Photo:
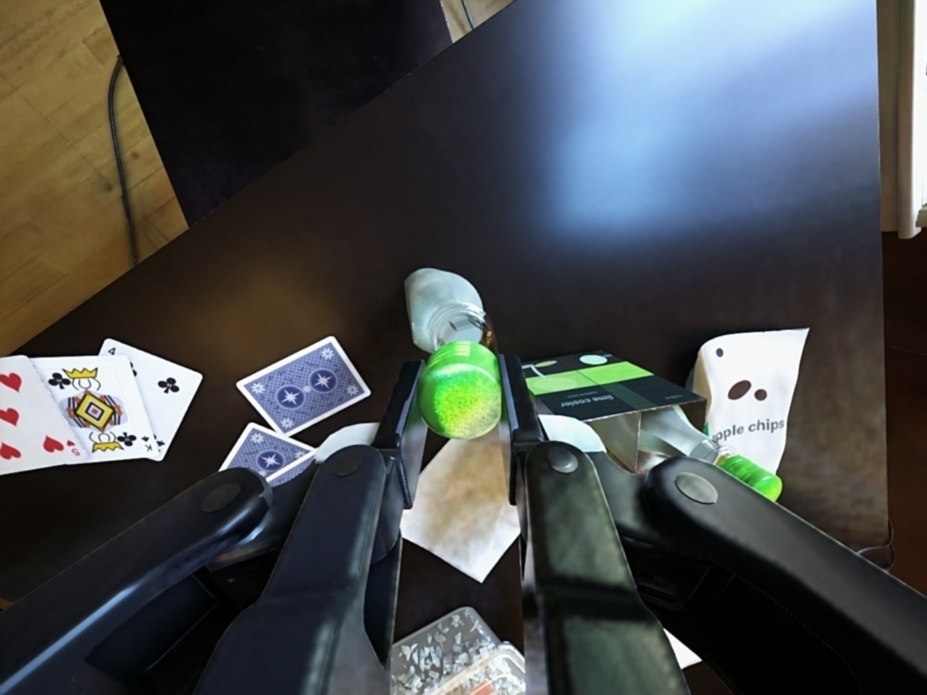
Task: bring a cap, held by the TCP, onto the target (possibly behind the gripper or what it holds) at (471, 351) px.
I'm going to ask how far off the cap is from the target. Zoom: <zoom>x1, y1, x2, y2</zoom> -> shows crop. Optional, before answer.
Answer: <zoom>360, 290, 520, 450</zoom>
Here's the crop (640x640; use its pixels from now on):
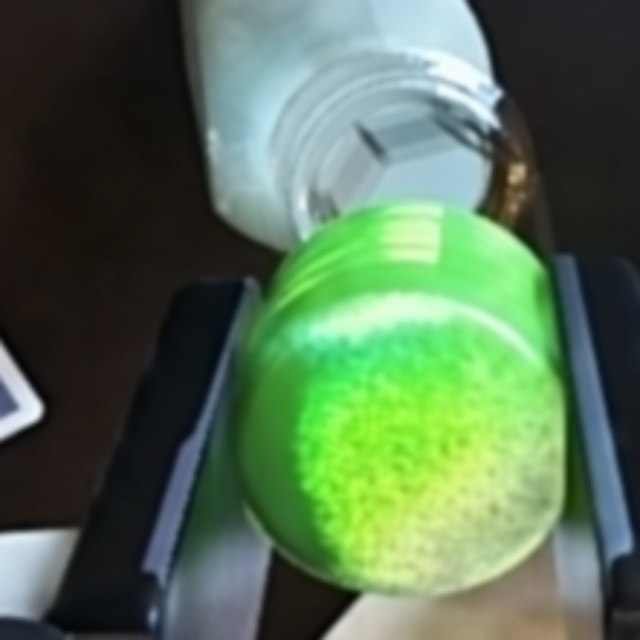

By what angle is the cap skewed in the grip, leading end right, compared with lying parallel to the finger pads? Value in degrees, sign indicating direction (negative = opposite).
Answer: 1.4

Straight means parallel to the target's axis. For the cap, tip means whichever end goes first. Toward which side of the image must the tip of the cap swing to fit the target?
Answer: Left

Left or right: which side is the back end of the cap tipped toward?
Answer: Left

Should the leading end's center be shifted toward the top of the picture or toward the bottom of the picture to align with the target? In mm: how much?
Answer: Up, 7 mm

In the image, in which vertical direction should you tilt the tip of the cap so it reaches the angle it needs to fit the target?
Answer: Down

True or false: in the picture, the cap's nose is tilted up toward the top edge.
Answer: True
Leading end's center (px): (412, 344)
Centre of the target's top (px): (446, 243)
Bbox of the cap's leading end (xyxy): [260, 199, 566, 475]
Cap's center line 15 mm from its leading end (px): (401, 438)
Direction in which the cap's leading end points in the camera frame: [0.05, -0.36, 0.93]
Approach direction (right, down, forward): [-0.21, -0.29, 0.94]
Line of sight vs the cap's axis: 26.8°
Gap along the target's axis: 6 mm
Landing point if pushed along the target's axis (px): (397, 317)
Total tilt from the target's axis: 15.3°
